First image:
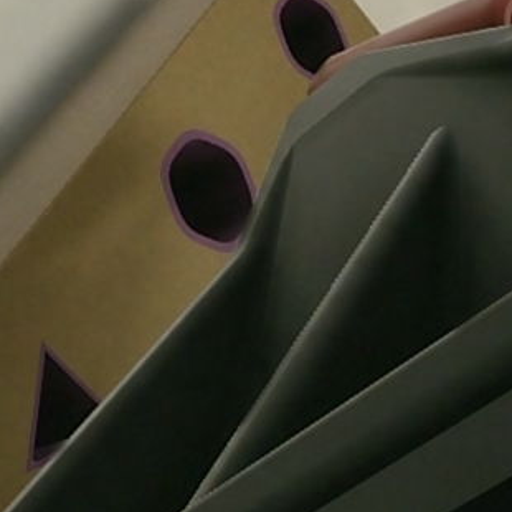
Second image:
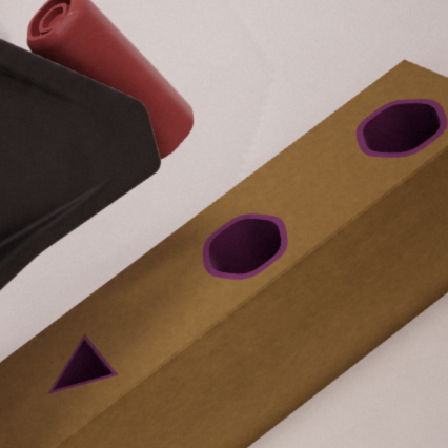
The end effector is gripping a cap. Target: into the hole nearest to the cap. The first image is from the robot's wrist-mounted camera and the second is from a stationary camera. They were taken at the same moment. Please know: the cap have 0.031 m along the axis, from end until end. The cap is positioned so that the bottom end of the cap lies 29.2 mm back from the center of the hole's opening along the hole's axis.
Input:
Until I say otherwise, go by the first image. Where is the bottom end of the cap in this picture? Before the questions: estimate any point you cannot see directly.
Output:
(350, 109)
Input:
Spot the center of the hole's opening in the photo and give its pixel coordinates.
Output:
(211, 190)
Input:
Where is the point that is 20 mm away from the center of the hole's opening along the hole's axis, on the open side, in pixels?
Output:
(319, 140)
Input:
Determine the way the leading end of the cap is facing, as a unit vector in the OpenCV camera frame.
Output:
[-0.58, 0.25, 0.77]
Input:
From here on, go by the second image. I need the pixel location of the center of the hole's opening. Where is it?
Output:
(244, 245)
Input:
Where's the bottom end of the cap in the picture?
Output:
(165, 133)
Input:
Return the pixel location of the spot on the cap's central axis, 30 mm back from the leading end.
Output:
(52, 17)
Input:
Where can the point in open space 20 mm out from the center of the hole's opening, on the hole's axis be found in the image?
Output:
(206, 169)
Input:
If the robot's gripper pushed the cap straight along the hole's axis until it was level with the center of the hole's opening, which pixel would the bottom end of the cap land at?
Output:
(223, 247)
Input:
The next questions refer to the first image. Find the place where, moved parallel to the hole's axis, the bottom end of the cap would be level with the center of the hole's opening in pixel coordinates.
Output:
(187, 186)
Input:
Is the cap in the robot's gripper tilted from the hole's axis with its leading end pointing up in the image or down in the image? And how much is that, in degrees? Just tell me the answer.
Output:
up, 3 degrees
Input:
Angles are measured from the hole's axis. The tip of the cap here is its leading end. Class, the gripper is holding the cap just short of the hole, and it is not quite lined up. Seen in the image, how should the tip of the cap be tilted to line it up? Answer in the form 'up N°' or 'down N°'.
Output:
down 3°
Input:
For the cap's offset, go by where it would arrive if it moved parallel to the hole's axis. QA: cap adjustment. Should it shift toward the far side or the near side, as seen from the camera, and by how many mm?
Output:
Far side, 4 mm
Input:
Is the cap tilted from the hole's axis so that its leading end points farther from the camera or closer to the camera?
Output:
farther
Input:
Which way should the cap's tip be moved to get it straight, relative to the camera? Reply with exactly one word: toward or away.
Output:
toward
